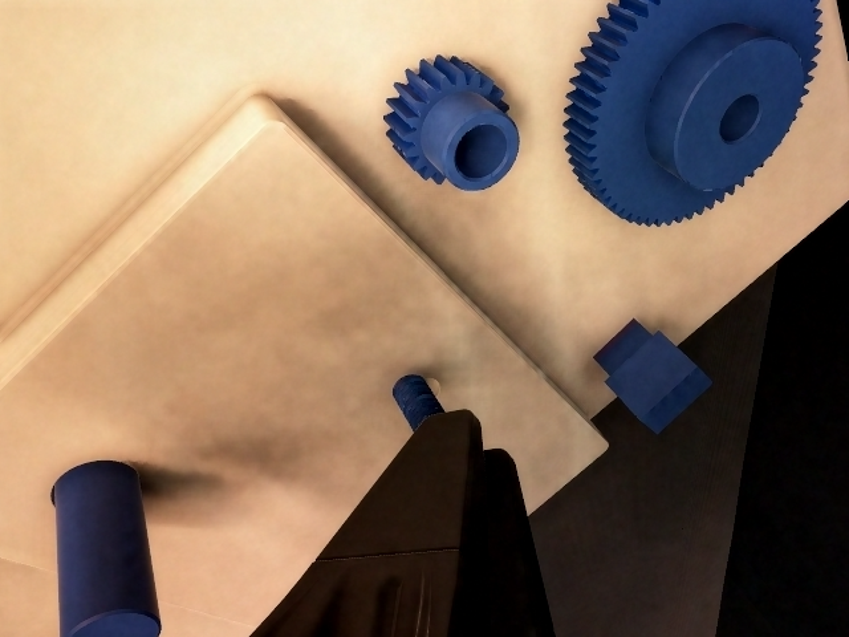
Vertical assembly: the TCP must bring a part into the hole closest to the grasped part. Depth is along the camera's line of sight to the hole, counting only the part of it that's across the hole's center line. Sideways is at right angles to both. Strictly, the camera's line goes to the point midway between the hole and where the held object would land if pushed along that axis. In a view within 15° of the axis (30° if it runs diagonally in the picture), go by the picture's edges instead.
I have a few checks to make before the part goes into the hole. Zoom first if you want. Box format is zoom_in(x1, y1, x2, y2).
zoom_in(330, 320, 470, 460)
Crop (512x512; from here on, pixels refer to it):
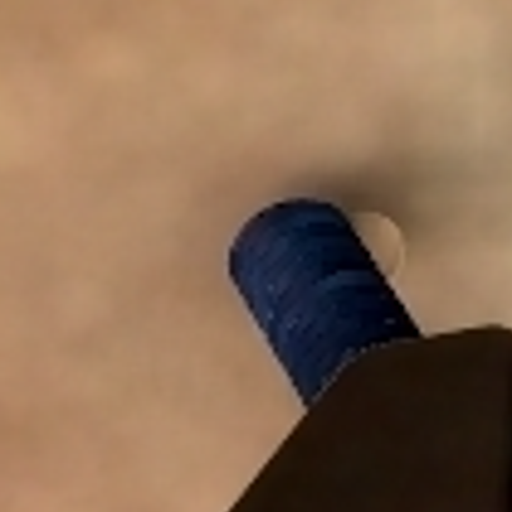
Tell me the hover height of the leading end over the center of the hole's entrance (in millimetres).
2.0
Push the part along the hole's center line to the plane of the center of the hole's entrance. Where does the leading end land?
(276, 228)
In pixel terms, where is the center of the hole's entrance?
(338, 267)
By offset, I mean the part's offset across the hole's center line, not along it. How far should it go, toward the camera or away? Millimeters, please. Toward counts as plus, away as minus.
-6.3 mm
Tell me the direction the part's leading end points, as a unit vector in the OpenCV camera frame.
[-0.36, -0.49, 0.80]
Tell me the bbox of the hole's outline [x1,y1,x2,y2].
[274, 214, 402, 320]
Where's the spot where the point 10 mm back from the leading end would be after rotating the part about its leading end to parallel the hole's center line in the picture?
(352, 353)
